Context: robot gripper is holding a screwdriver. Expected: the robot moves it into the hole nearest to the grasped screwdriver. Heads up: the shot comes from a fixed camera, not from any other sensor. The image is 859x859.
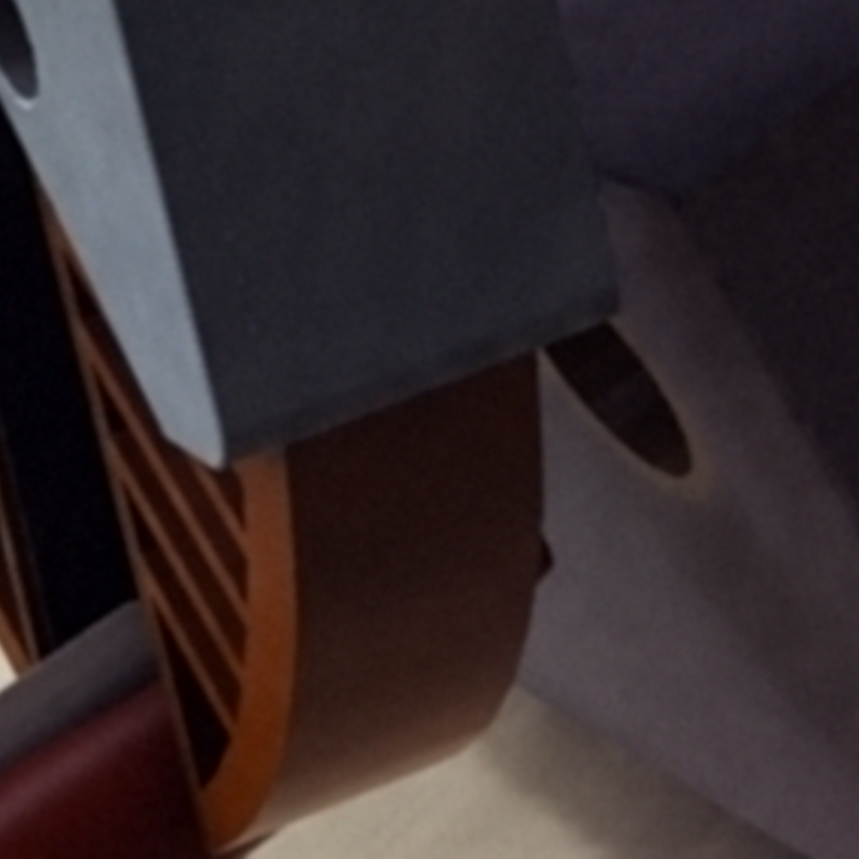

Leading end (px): (522, 506)
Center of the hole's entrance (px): (598, 366)
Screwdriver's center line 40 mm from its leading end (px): (70, 815)
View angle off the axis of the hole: 76 degrees
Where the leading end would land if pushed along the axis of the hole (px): (652, 414)
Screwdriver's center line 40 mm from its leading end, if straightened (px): (75, 821)
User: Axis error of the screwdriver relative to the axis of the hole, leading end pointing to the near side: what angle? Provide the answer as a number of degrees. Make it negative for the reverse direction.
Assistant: 1
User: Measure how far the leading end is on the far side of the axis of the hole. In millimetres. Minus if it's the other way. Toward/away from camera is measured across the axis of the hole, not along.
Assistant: -5
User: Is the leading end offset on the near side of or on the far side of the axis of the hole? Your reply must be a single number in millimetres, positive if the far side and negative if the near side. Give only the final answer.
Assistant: -5
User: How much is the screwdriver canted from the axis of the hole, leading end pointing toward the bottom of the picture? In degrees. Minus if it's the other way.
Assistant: 1
